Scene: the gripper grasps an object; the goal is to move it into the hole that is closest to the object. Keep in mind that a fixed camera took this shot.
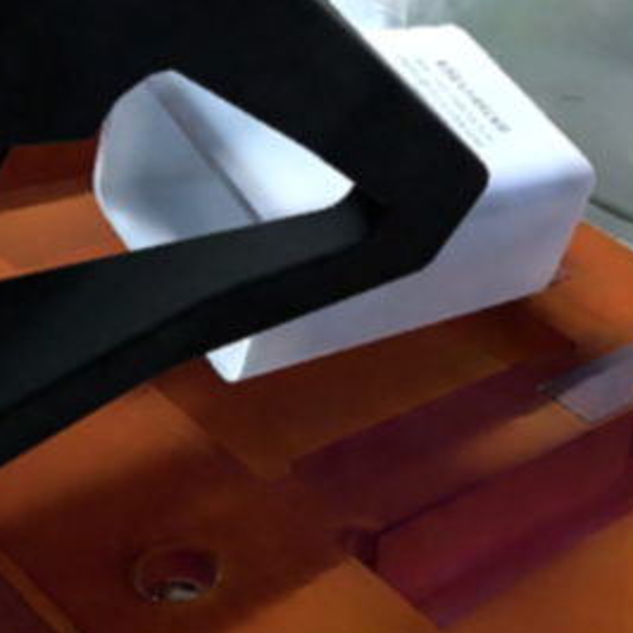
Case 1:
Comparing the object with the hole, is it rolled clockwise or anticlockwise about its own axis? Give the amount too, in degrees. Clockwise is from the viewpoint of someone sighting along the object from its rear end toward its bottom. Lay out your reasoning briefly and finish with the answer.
Across its bottom, its midline runs from (159, 291) to (476, 218)
Matched to the hole, that would run from (166, 300) to (470, 211)
So it's rolled about 4° clockwise
Answer: clockwise, 4°

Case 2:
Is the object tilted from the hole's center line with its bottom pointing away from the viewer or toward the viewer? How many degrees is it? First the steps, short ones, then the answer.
If it were straight, the object would be seen about 60° from end-on
It's seen about 50° from end-on
Its rear end leans 60 - 50 = 10° toward the viewer, so its bottom points away from the viewer
Answer: away, 10°

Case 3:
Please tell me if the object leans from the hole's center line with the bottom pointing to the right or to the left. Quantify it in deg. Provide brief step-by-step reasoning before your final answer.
Bottom at (333, 251)
10 mm back along its center line: (351, 191)
If it were straight, that would be at (337, 181)
The difference has a component of 14.7 px to the right
At about 8.51 px/mm, that's 14.7 / 8.51 = 1.7 mm
Its rear end leans asin(1.7 / 10) = 10° that way, so its bottom points to the left
Answer: left, 10°

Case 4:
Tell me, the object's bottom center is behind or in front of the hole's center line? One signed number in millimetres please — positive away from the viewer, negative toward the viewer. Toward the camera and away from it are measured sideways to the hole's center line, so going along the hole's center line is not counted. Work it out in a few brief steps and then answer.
Bottom at (333, 251), hole at (338, 331)
Gap along the axis ≈ 6.2 mm
Pushed straight in, it lands at (330, 293)
Its miss has a component of 37.7 px away from the viewer
Scale that way ≈ 4.24 px/mm
Offset = 37.7 / 4.24 = 8.9 mm
Answer: 8.9

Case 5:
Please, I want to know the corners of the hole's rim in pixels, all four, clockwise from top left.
(68, 316), (391, 220), (582, 345), (265, 484)

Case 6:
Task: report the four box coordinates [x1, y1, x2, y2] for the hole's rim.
[68, 220, 582, 484]

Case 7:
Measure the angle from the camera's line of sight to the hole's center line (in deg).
57°

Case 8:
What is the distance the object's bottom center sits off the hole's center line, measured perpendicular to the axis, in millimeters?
9.0 mm
